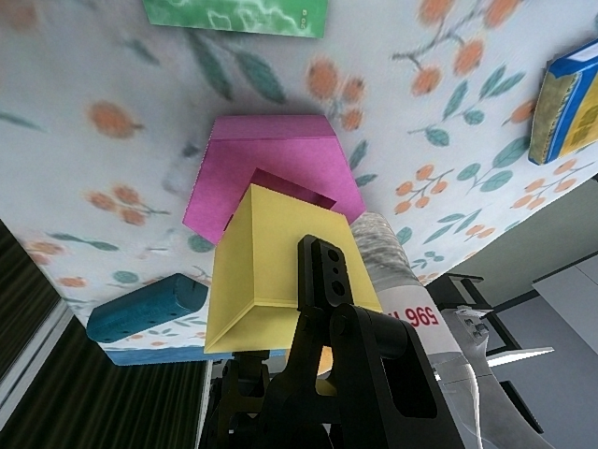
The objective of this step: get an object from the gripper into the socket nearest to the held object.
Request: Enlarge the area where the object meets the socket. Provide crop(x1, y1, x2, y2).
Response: crop(150, 50, 440, 340)
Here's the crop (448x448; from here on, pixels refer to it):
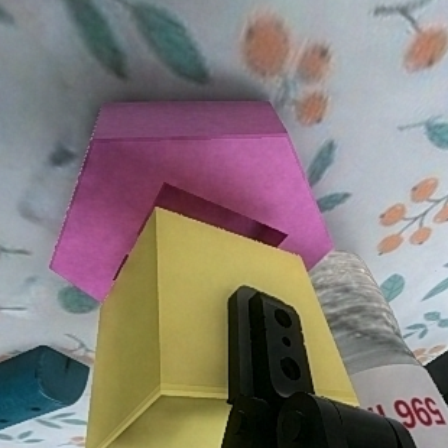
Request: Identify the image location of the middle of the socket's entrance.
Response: [199, 257]
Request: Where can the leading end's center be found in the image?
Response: [198, 282]
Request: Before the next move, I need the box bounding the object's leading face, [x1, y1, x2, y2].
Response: [100, 204, 300, 330]
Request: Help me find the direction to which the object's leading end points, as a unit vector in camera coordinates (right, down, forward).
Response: [-0.15, -0.76, 0.63]
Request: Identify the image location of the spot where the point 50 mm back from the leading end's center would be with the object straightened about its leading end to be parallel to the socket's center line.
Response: [208, 383]
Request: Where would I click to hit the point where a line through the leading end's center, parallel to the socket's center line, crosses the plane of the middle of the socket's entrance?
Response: [194, 246]
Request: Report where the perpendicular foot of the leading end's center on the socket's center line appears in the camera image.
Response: [203, 294]
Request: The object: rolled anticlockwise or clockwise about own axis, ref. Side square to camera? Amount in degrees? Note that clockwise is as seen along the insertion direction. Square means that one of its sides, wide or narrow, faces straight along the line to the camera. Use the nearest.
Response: clockwise, 32°
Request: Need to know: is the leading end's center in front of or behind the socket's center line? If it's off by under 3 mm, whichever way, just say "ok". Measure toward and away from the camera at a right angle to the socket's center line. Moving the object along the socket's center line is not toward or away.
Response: in front
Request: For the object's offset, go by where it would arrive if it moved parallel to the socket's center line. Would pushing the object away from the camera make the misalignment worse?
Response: No
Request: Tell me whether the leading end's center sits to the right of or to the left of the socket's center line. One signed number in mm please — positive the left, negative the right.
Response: 1.6
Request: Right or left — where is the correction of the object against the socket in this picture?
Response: Right
